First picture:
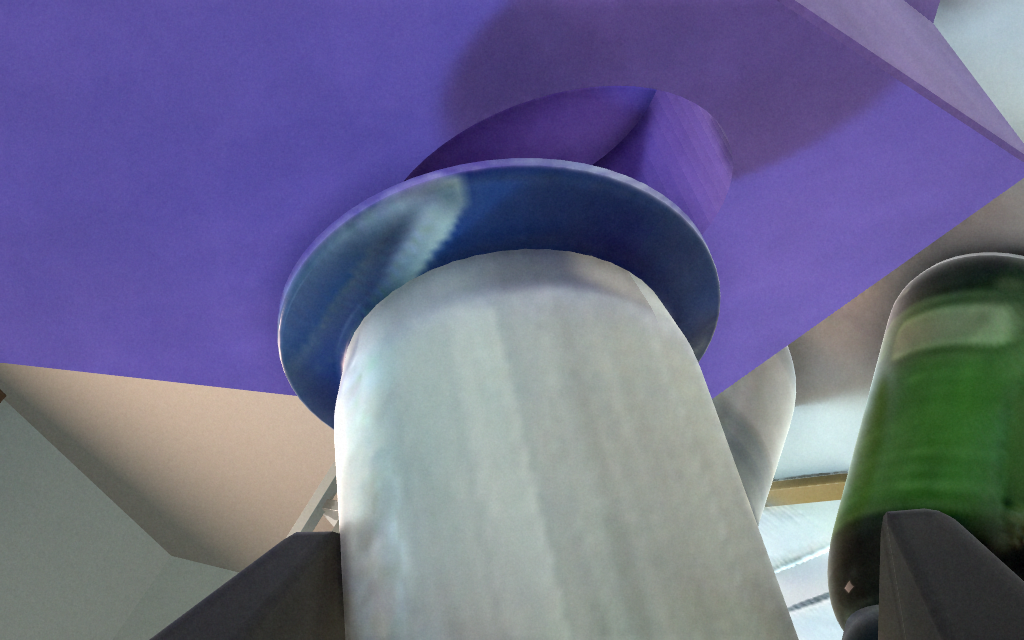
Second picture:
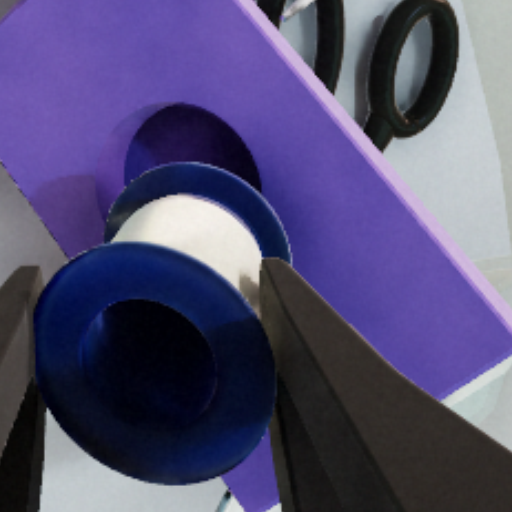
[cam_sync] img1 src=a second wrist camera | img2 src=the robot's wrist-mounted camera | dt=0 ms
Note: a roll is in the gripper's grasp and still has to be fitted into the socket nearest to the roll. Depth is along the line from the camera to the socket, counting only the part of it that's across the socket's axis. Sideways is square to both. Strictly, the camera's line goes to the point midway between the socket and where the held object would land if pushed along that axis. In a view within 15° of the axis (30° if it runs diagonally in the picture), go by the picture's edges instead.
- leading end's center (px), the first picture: [503, 326]
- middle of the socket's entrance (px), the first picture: [559, 223]
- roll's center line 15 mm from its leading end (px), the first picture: [544, 512]
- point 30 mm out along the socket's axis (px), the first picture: [697, 556]
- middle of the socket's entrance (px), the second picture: [175, 190]
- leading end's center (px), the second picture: [195, 255]
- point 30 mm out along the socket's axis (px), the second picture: [116, 211]
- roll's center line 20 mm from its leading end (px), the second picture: [171, 306]
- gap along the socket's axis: 12.6 mm
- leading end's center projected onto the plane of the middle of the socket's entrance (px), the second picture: [214, 242]
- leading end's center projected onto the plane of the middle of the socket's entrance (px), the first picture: [455, 191]
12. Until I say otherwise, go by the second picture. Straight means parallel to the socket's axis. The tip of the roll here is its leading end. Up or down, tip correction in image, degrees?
Down 11°
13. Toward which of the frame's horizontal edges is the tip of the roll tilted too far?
Toward the top edge
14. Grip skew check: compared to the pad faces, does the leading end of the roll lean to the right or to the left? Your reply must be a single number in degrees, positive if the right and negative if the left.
14
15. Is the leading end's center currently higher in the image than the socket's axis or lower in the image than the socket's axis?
lower
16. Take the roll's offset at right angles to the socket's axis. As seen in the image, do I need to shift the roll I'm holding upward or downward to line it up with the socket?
upward
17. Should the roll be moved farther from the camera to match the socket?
Yes
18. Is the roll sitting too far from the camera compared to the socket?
No
